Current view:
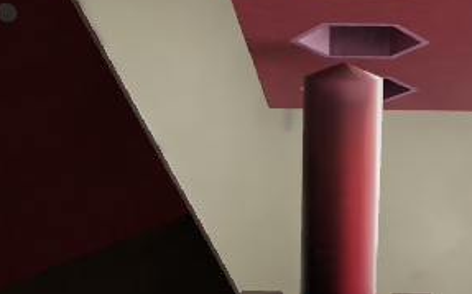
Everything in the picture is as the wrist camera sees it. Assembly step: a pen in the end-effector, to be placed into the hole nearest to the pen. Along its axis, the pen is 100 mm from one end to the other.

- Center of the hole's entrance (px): [359, 41]
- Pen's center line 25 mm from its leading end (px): [339, 245]
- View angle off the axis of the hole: 75 degrees
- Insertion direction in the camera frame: [0.01, -0.99, 0.11]
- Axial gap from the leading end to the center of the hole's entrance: 2.8 mm
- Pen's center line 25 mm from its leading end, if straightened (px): [341, 253]
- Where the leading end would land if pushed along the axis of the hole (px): [344, 41]

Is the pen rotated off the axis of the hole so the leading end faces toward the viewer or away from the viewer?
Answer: Toward

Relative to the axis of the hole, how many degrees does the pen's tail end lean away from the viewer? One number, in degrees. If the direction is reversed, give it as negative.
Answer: +22

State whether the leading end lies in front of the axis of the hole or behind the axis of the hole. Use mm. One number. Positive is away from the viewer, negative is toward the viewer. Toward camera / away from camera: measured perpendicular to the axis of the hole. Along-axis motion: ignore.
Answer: -0.1

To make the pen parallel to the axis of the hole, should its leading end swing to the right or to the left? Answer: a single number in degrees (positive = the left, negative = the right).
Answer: +1

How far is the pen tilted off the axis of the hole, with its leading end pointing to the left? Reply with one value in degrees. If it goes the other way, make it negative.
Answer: -1

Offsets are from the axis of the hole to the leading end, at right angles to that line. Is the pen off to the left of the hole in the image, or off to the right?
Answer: It's off to the left.

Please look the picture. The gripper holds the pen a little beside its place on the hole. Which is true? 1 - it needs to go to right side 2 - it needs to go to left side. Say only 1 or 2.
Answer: 1
